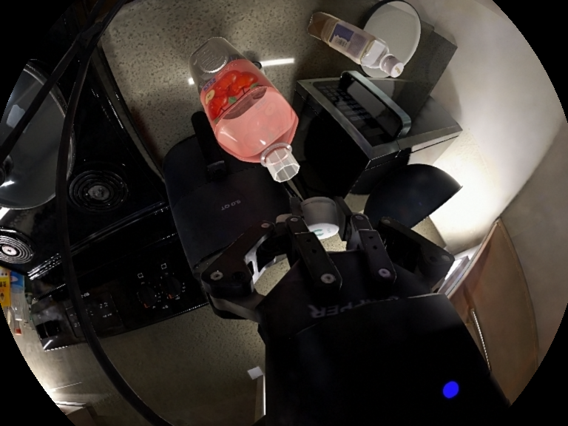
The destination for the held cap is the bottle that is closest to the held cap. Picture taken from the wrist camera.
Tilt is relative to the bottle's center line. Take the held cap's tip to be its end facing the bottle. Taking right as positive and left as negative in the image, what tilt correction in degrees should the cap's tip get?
-20°

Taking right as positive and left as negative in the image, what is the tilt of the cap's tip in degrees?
20°

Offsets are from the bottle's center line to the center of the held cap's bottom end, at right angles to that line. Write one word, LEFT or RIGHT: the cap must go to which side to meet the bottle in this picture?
LEFT

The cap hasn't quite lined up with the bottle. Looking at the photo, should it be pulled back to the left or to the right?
It should be pulled back to the left.

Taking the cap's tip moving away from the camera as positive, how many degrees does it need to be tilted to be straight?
-16°

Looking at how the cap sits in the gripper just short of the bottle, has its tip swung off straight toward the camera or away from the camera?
Its tip has swung 16° away from the camera.
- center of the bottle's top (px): (287, 173)
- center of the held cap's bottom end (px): (316, 207)
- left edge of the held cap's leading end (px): (298, 211)
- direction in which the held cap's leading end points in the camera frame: [-0.04, -0.86, 0.51]
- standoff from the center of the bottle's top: 41 mm
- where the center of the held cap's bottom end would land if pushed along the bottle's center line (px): (293, 169)
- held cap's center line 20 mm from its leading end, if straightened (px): (329, 227)
